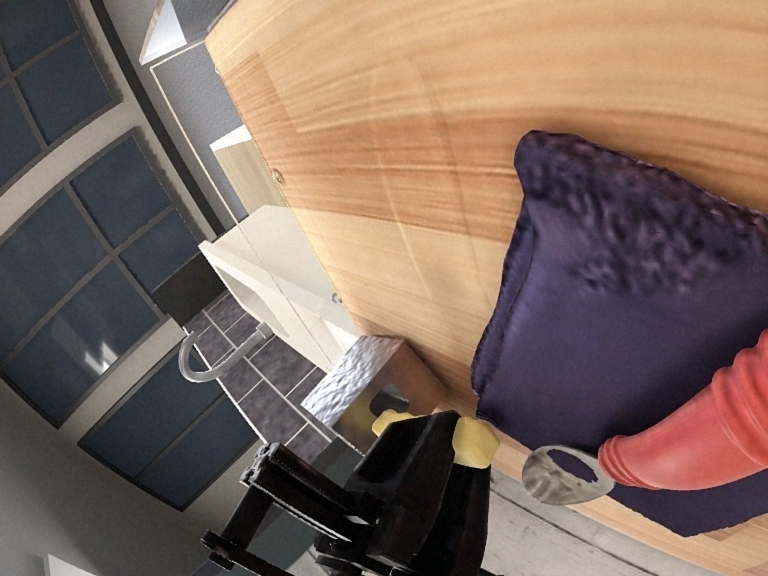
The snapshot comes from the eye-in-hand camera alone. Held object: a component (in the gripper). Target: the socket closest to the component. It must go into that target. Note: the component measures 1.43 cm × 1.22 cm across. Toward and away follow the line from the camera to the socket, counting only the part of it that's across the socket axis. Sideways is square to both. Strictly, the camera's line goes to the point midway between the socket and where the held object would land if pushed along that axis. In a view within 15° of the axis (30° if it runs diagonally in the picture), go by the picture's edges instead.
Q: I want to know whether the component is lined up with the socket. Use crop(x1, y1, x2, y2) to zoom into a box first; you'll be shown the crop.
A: crop(300, 340, 490, 530)
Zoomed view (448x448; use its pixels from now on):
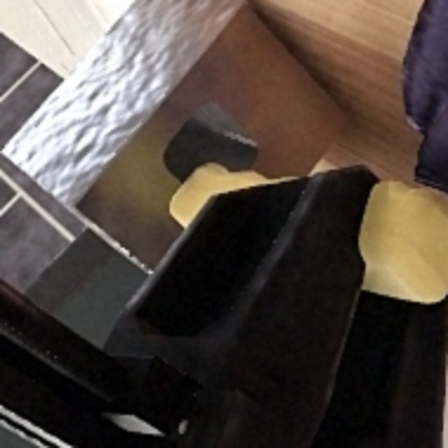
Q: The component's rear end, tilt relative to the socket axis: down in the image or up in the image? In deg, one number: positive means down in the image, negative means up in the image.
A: -9
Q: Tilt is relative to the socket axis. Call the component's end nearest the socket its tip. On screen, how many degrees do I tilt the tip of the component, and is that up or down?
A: 9°, up
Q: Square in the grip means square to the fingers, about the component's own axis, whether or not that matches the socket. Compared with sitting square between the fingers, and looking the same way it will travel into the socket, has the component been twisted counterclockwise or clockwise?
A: clockwise
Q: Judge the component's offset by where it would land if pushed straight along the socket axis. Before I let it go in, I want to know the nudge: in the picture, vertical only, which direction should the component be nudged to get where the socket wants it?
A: Up
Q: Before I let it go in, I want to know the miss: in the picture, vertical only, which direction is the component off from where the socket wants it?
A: Down
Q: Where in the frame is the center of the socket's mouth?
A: (211, 155)
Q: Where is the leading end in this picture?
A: (203, 206)
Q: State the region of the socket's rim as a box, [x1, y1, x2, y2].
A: [163, 104, 258, 202]
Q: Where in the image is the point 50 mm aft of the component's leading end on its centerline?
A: (417, 244)
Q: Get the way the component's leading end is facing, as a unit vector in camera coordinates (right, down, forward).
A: [-0.54, 0.20, 0.82]
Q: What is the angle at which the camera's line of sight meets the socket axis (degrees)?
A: 33°
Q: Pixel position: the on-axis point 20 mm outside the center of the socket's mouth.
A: (275, 182)
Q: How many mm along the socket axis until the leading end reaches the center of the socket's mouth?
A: 3 mm
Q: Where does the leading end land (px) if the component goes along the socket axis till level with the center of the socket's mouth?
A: (194, 201)
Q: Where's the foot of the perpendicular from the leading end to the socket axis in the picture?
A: (221, 159)
